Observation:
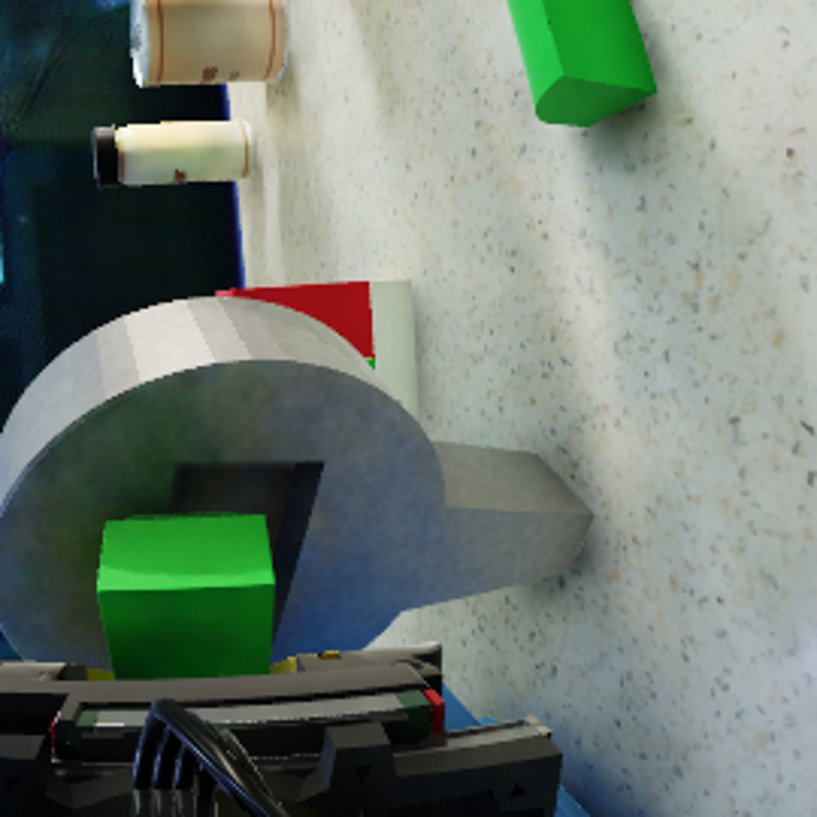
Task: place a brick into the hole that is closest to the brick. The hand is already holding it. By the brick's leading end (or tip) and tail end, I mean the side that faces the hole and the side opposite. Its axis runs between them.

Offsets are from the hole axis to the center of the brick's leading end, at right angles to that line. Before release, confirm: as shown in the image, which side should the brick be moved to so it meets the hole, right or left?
Right

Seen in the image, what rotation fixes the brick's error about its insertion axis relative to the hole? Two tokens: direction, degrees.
clockwise 10

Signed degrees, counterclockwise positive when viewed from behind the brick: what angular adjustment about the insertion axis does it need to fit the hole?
-10

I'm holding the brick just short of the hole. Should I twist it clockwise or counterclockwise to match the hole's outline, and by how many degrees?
Clockwise, 10 degrees.

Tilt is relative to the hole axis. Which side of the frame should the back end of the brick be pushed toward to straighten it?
Right

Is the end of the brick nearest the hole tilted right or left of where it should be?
right

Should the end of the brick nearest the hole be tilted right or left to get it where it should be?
left

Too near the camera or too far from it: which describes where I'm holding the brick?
Too far from it.

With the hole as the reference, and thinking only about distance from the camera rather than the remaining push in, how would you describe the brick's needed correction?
Closer to the camera

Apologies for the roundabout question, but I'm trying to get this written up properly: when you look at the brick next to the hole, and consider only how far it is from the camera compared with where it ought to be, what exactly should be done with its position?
Move it closer to the camera
